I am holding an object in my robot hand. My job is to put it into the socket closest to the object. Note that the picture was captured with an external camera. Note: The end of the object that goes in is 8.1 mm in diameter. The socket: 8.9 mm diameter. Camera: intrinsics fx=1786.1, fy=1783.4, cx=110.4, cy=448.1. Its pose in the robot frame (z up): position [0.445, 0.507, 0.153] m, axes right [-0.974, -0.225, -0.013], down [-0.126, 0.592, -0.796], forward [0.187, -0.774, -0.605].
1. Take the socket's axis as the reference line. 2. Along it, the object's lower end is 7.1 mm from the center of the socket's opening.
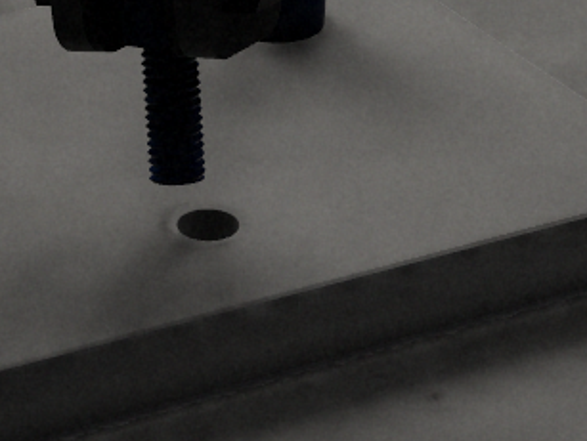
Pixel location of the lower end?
(177, 179)

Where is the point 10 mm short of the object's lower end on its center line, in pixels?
(173, 110)

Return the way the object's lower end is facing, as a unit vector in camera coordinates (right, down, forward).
[0.08, 0.92, 0.38]

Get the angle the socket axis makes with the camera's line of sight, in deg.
60.0

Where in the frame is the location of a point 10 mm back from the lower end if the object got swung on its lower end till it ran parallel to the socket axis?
(178, 116)

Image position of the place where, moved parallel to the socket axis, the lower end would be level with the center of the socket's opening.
(177, 221)

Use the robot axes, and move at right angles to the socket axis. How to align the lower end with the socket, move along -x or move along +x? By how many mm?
4.6 mm -x

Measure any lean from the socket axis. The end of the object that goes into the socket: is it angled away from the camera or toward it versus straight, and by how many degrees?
Toward the camera, 14.7°

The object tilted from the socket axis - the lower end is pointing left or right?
right

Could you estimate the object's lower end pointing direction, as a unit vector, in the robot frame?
[-0.12, 0.24, -0.96]

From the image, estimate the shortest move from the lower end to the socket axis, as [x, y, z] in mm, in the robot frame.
[-4.6, -0.2, 0.0]
